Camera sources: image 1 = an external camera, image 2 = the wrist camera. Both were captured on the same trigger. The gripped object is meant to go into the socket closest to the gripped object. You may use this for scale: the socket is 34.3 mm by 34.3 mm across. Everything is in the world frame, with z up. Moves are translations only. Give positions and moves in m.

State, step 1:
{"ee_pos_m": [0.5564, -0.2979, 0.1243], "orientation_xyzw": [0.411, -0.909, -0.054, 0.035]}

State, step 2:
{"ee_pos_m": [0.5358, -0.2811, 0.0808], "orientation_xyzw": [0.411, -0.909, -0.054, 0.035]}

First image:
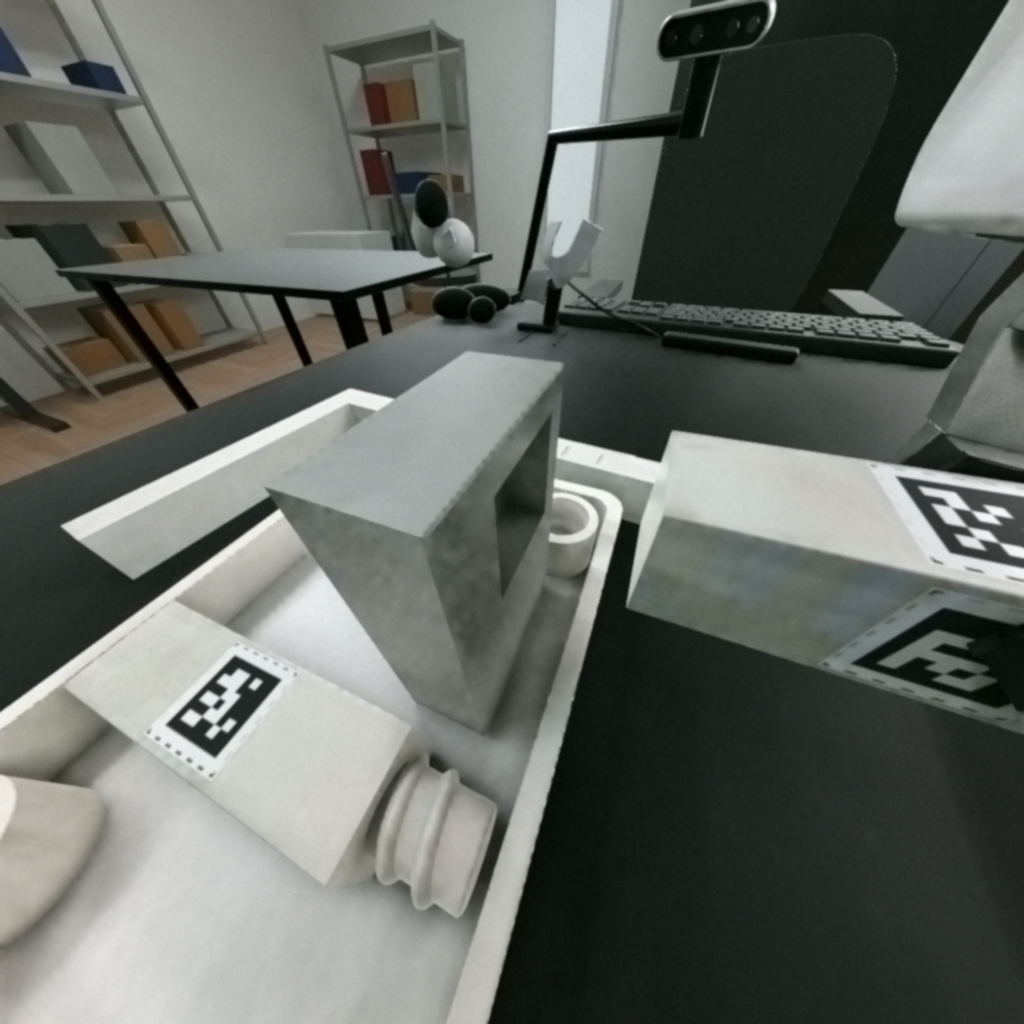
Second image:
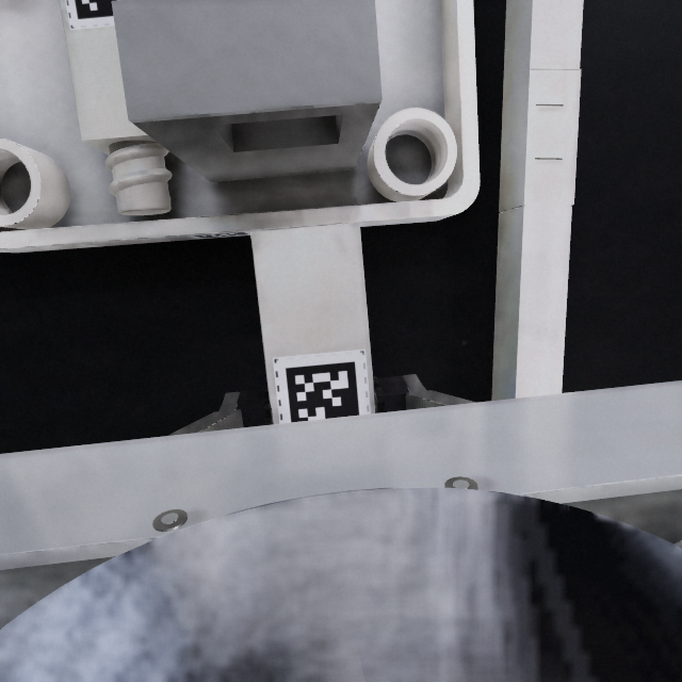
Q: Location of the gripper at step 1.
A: [0.5564, -0.2979, 0.1243]
